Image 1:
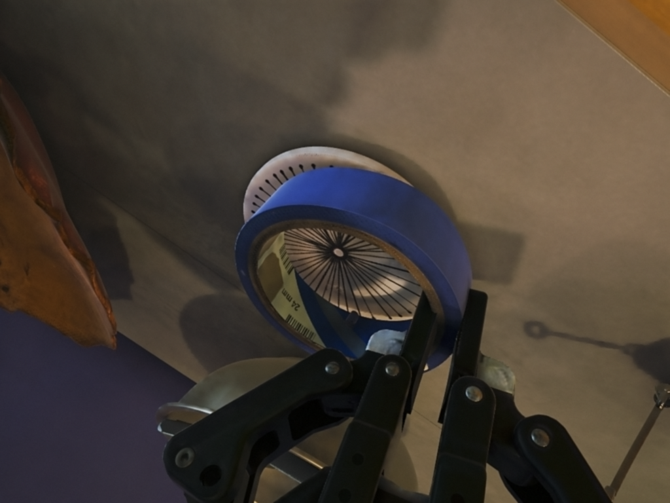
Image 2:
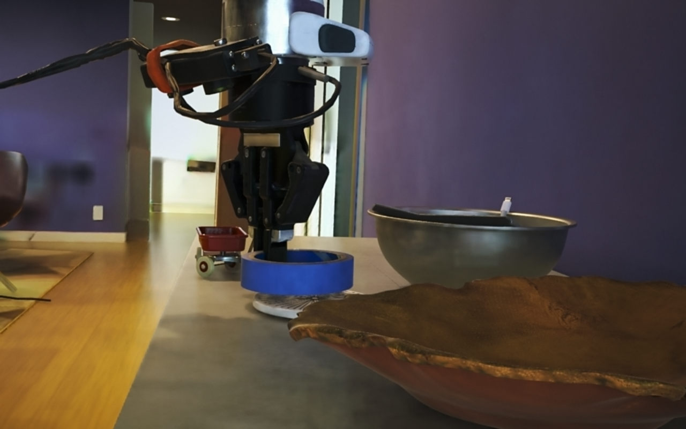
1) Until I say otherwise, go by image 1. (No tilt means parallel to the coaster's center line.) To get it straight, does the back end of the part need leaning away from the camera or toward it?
Away from the camera

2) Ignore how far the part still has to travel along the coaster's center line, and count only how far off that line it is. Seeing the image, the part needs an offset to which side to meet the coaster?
The left

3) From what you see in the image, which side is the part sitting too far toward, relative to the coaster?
The right

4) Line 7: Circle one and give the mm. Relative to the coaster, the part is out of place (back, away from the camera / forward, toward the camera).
Forward, toward the camera, 13.0 mm

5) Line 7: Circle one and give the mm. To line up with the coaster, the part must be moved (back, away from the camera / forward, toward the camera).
Back, away from the camera, 13.0 mm

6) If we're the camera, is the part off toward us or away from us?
toward us
